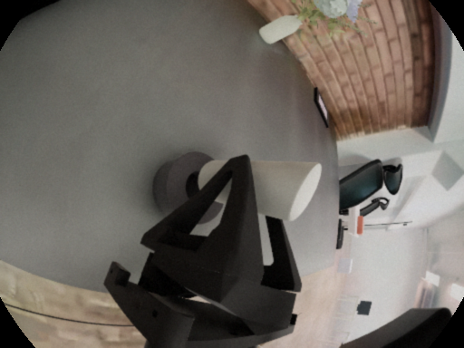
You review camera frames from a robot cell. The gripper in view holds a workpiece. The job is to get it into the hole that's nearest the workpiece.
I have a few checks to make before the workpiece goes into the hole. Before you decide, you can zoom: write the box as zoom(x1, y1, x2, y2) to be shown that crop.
zoom(160, 80, 380, 300)
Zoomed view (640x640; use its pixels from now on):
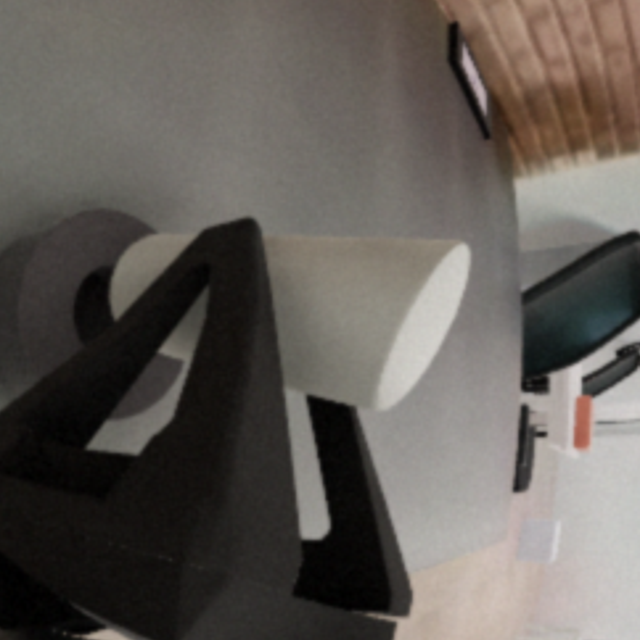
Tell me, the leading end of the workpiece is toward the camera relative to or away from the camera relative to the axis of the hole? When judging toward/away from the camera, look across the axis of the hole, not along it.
Toward
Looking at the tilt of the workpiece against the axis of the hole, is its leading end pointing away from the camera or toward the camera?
Away
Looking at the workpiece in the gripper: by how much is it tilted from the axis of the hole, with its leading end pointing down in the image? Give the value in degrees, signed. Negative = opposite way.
-10
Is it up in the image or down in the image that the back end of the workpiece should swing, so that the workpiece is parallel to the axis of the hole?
Up
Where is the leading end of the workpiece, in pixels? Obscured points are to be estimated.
(157, 291)
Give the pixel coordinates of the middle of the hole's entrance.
(116, 313)
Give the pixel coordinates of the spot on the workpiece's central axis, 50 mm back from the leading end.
(290, 311)
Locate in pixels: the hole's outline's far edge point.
(154, 308)
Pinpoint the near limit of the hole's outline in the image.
(73, 319)
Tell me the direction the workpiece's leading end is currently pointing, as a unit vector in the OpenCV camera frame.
[-0.67, -0.06, 0.74]
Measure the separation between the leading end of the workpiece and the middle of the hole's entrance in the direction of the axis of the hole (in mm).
32 mm
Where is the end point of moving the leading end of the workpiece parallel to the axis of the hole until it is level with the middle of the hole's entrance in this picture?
(96, 300)
